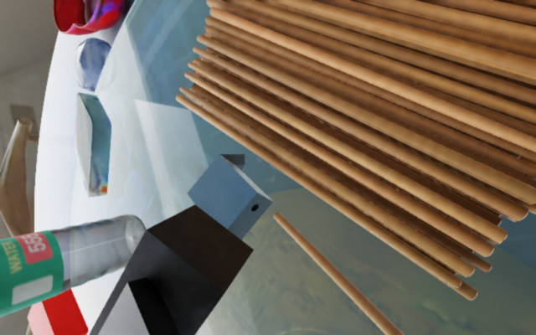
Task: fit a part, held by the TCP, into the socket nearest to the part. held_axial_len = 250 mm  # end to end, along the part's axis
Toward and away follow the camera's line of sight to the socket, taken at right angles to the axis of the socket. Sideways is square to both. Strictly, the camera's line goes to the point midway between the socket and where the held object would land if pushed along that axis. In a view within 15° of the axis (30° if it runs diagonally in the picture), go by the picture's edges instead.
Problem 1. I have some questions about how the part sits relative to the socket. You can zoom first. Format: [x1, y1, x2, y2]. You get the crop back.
[230, 160, 330, 260]
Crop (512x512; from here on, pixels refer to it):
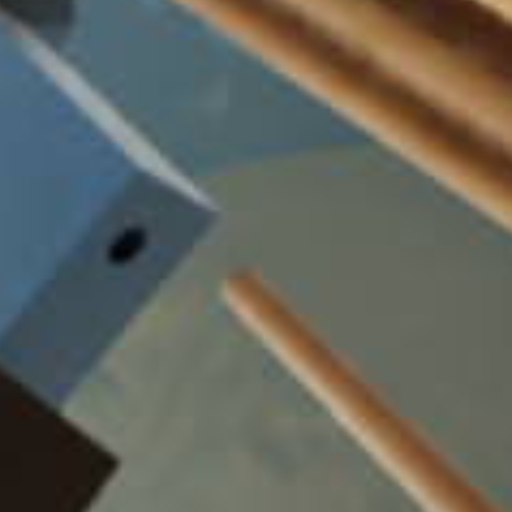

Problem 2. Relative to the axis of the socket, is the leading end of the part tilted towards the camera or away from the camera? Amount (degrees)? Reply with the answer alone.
6.5 degrees towards
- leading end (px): (232, 279)
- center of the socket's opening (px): (127, 245)
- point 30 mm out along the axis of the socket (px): (266, 393)
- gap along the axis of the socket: 13.8 mm
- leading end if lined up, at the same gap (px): (187, 309)
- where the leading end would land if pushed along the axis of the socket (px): (171, 217)
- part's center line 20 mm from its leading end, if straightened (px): (332, 380)
